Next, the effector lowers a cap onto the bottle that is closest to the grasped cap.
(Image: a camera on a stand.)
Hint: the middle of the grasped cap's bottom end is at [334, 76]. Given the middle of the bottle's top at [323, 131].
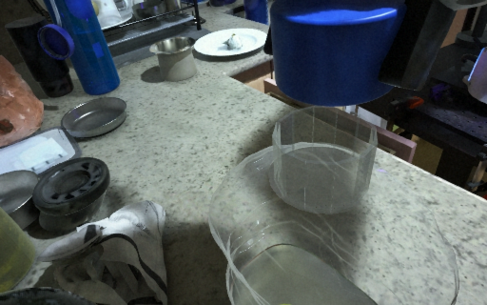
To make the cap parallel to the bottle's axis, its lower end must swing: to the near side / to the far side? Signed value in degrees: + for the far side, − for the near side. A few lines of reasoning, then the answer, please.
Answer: Lower end at [334, 76]
20 mm back along its center line: [336, 18]
If it were straight, that would be at [338, 18]
The difference has a component of 0.7 px to the near side
At about 0.97 px/mm, that's 0.7 / 0.97 = 0.7 mm
Its tail end leans asin(0.7 / 20) = 2° that way, so its lower end points to the far side
Answer: -2

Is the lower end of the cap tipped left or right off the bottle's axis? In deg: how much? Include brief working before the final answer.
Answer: Lower end at [334, 76]
20 mm back along its center line: [336, 18]
If it were straight, that would be at [338, 18]
The difference has a component of 2.0 px left
At about 3.28 px/mm, that's 2.0 / 3.28 = 0.6 mm
Its tail end leans asin(0.6 / 20) = 2° that way, so its lower end points right
Answer: right, 2°

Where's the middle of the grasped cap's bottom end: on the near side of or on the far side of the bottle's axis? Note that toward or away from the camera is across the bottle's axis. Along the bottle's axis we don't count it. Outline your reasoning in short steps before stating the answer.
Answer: Lower end at [334, 76], bottle at [323, 131]
Gap along the axis ≈ 14.6 mm
Pushed straight on, it lands at [331, 111]
Its miss has a component of 20.1 px to the far side
Scale that way ≈ 1.49 px/mm
Offset = 20.1 / 1.49 = 13.5 mm
Answer: far side
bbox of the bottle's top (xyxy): [273, 105, 377, 164]
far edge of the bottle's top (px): [325, 105]
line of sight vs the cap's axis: 62°
